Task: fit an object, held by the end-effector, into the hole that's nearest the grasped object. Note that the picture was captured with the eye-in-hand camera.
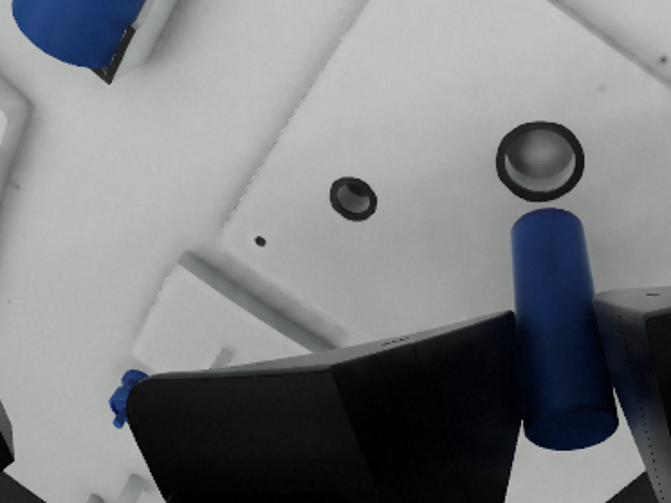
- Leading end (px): (547, 233)
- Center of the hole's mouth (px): (540, 161)
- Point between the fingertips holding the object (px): (565, 318)
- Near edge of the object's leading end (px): (547, 206)
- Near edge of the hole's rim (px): (539, 129)
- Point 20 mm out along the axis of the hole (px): (540, 200)
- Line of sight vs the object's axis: 45 degrees
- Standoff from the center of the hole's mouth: 24.1 mm
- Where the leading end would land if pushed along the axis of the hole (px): (545, 183)
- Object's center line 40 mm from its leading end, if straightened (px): (551, 351)

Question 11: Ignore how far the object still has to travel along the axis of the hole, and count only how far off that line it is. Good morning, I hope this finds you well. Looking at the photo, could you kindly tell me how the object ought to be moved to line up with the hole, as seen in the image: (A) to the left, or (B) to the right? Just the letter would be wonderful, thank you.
A

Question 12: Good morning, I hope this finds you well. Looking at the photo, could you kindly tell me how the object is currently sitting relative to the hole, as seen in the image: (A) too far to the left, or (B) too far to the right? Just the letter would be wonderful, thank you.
B

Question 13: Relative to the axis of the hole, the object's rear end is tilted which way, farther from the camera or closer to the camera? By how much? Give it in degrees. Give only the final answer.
Farther, 14 degrees

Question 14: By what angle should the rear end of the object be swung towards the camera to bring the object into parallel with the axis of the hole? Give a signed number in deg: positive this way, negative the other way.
14

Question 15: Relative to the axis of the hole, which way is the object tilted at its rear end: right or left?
Right

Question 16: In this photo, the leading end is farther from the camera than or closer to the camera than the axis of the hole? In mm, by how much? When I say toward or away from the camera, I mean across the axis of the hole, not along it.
Farther, 6.1 mm

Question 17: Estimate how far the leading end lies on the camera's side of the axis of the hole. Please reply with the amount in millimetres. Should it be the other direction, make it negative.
-6.1
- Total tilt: 14 degrees
